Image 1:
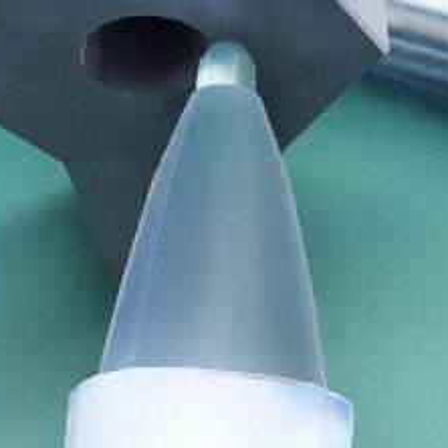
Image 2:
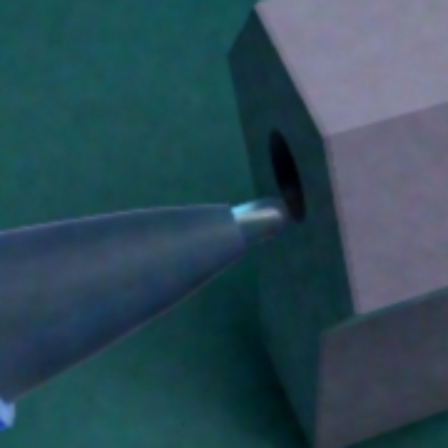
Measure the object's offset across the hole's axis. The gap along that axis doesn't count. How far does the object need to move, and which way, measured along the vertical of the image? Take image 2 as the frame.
3 mm toward the top
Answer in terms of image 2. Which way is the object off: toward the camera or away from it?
Toward the camera, 7 mm.
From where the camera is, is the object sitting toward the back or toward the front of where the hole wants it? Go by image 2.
front
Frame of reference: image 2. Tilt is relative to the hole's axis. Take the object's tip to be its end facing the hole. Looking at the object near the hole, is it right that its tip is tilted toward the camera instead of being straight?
Yes
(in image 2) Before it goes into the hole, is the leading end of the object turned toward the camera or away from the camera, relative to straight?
toward
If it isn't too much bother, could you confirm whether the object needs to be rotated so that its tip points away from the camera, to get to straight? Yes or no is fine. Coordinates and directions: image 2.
Yes
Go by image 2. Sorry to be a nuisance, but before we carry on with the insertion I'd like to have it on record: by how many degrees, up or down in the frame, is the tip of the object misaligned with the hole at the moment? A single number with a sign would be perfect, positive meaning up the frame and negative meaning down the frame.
+5°
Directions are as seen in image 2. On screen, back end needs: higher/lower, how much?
Higher, 5°
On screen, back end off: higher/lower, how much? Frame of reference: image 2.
Lower, 5°
